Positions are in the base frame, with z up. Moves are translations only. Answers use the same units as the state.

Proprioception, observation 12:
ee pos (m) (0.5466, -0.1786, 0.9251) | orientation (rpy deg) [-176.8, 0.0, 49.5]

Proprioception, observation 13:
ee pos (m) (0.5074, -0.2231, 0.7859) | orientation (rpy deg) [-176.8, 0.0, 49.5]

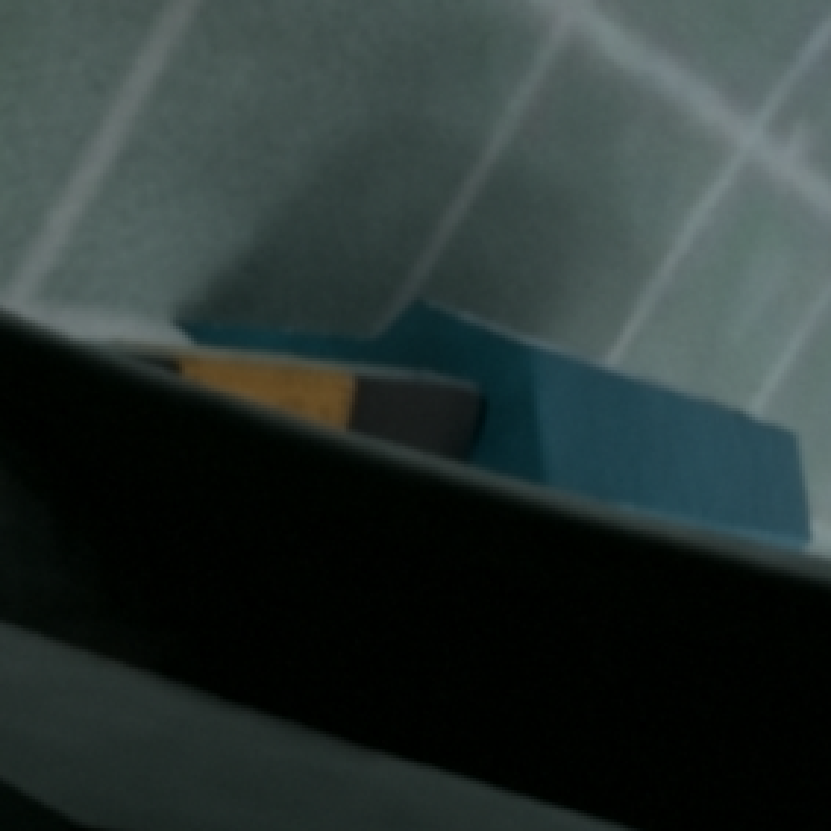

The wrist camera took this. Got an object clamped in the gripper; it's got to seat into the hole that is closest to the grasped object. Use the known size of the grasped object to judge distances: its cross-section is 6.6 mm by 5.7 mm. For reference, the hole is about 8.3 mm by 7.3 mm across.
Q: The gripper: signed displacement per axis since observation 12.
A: (-0.0392, -0.0445, -0.1392)

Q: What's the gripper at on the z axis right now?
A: 0.7859
